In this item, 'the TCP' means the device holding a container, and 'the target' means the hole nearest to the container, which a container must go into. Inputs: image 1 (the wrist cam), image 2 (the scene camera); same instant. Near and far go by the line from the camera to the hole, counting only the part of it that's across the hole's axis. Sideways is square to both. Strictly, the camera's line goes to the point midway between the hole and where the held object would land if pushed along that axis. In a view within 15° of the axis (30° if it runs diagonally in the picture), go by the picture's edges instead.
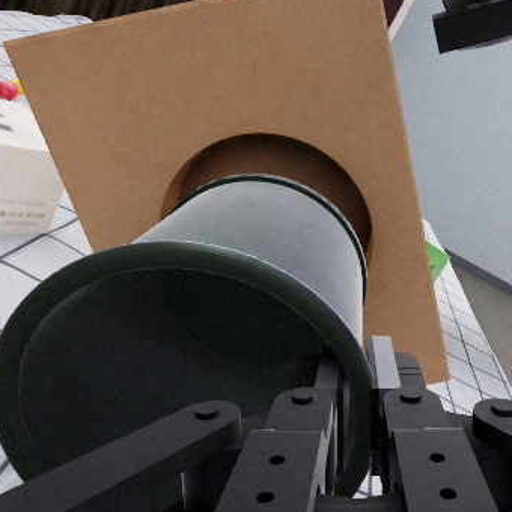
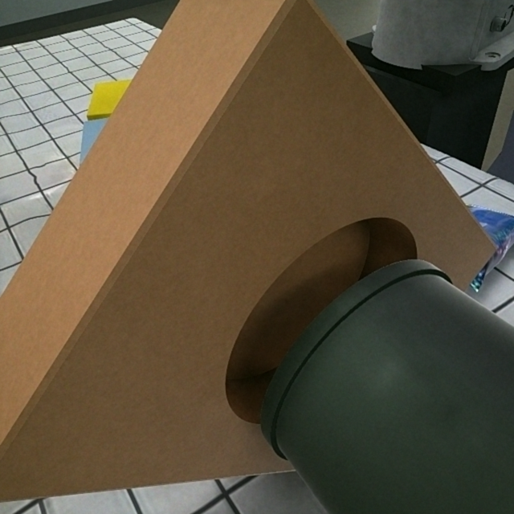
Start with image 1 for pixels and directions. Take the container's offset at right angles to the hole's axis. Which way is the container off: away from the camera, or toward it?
away

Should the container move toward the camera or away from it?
toward
